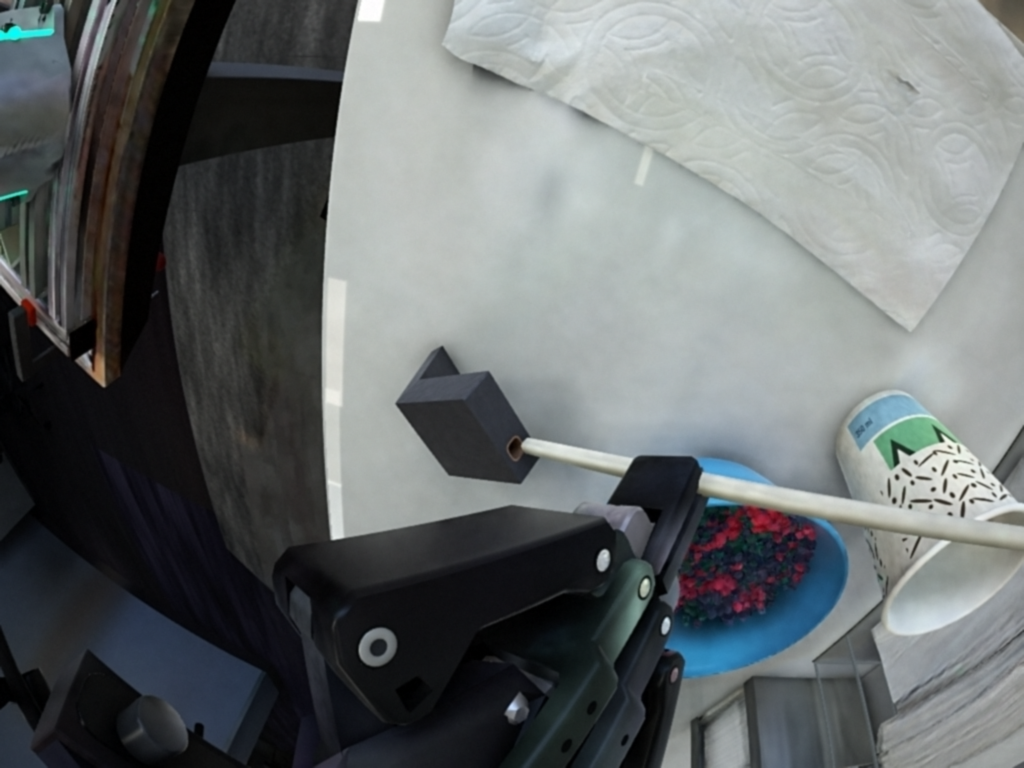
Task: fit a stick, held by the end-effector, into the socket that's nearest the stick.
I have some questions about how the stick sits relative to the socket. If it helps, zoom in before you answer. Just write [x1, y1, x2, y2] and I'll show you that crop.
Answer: [480, 400, 580, 500]
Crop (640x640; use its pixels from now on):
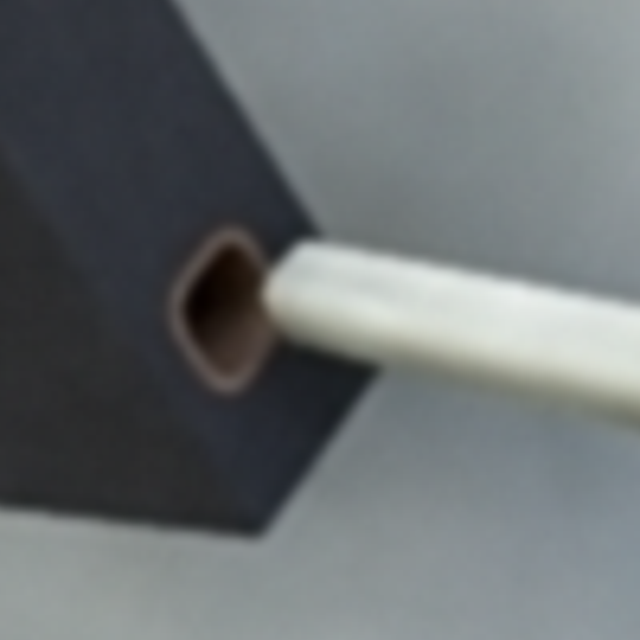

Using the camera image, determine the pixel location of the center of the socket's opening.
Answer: [229, 310]

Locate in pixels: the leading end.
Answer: [299, 291]

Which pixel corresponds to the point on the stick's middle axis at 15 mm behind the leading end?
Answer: [450, 326]

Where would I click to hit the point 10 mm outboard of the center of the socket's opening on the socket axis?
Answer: [346, 314]

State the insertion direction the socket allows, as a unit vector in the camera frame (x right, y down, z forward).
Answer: [-0.71, 0.06, 0.70]

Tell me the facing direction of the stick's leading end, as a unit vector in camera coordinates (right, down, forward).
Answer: [-0.57, -0.04, 0.82]

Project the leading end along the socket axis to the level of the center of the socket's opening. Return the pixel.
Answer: [263, 290]

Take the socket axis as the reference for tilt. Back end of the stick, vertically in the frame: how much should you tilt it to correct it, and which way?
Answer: 7°, up

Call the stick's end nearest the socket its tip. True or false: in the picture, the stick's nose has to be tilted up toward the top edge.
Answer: False

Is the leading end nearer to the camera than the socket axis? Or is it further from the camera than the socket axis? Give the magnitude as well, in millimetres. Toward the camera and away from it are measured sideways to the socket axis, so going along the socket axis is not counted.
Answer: 3.0 mm further

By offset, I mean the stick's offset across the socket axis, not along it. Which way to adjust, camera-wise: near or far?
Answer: Near.

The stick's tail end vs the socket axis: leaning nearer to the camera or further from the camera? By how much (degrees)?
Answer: 9 deg nearer

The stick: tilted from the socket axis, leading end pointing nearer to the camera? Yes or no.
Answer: No
